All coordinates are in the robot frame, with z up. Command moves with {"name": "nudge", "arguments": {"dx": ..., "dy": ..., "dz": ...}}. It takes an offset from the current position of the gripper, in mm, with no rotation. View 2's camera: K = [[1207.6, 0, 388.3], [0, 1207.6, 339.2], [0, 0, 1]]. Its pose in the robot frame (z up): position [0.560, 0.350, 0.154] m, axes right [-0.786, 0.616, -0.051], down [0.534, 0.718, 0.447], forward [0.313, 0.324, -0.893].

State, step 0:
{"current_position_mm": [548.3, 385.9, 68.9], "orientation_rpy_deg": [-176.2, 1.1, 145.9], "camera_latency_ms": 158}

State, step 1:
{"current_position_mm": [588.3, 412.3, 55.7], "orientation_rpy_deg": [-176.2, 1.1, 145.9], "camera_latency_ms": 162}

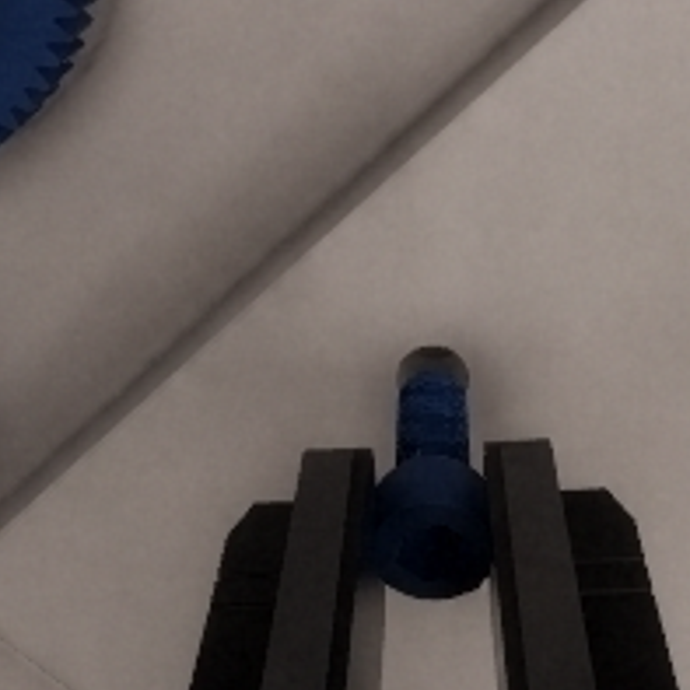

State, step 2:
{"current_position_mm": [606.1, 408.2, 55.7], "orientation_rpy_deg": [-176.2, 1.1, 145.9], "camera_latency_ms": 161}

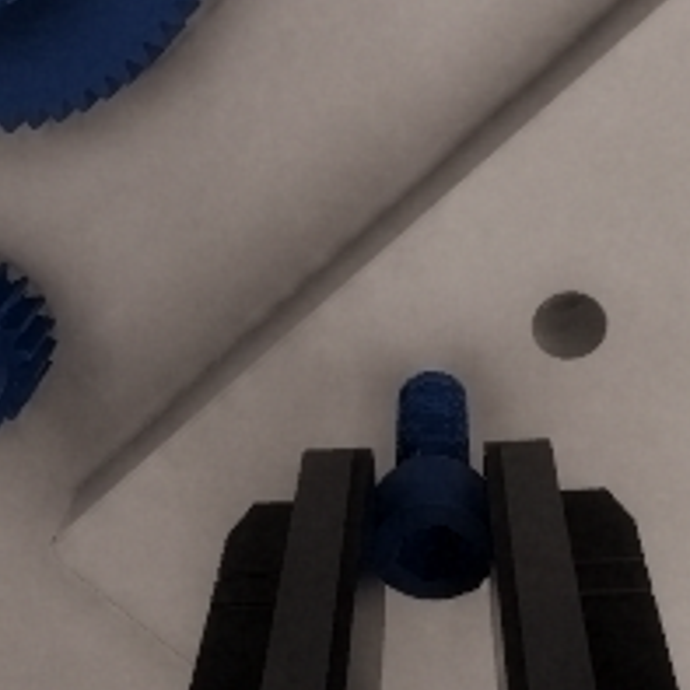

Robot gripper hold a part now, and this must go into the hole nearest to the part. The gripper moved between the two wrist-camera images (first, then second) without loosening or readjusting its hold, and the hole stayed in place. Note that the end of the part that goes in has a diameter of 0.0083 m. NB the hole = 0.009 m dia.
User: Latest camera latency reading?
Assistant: 161 ms

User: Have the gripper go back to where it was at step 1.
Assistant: {"name": "nudge", "arguments": {"dx": -17.8, "dy": 4.1, "dz": 0.0}}
